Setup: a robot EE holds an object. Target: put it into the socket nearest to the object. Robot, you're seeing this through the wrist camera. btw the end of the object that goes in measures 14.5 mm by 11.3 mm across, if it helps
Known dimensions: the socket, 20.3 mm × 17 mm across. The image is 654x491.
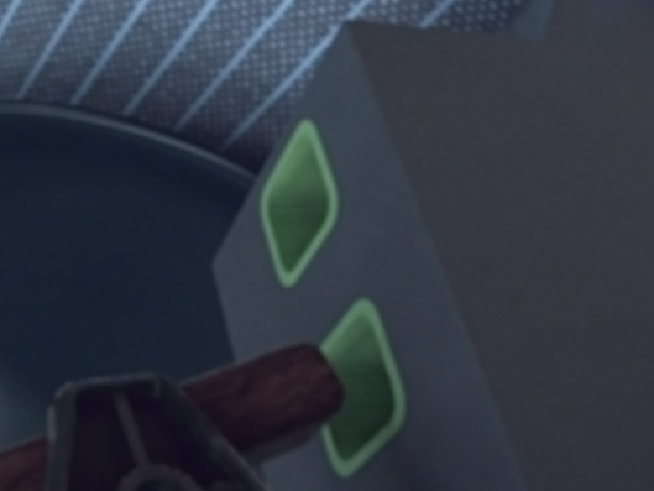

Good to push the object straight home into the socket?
No. Swing the object's back end 15° toward the top of the picture and 8° further from the camera, pivoting on its leading end. Shift the object 6.8 mm further from the camera. Then slide it straight in.

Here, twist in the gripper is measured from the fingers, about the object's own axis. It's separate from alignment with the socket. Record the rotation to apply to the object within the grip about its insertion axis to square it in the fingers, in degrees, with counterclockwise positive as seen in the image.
+2°

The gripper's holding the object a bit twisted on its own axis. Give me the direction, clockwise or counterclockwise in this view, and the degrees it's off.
Clockwise, 2°

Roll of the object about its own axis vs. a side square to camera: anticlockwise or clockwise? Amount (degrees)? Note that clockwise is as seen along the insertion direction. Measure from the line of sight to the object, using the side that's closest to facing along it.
16° anticlockwise

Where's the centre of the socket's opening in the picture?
(352, 389)

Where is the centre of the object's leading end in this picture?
(315, 388)

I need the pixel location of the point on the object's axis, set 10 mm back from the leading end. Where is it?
(257, 411)

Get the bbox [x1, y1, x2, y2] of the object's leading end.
[282, 339, 352, 435]

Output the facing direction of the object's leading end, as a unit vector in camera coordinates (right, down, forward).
[0.82, -0.25, 0.52]

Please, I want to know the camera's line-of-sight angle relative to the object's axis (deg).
56

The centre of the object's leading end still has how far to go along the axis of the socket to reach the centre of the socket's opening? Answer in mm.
9.6 mm

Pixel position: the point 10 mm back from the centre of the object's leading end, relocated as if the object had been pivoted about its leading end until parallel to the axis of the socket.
(248, 392)
